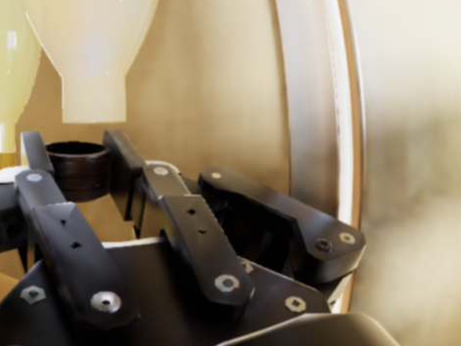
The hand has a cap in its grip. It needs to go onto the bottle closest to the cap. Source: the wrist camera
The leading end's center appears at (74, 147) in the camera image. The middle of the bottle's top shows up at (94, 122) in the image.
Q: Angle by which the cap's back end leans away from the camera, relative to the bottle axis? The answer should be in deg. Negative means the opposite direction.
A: 12
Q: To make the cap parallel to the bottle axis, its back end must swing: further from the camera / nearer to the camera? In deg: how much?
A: Nearer, 12°
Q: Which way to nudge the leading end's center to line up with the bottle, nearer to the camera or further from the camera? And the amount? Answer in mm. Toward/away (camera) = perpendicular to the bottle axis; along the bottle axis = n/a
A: Hard to tell from this view: somewhere between 6.0 mm nearer and 18.0 mm further. I'd look again from closer, or from another side.
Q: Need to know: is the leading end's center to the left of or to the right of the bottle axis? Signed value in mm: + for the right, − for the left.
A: -8.0
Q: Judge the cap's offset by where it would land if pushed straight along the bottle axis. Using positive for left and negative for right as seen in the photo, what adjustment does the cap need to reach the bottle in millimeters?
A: -8.0 mm
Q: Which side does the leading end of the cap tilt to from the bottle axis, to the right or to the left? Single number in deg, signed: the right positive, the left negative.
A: 1
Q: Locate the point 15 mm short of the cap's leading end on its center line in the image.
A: (73, 184)
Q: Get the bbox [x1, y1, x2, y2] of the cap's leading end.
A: [37, 140, 111, 156]
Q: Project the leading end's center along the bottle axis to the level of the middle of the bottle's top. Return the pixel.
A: (74, 122)
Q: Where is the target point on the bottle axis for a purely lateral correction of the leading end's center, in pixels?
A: (94, 147)
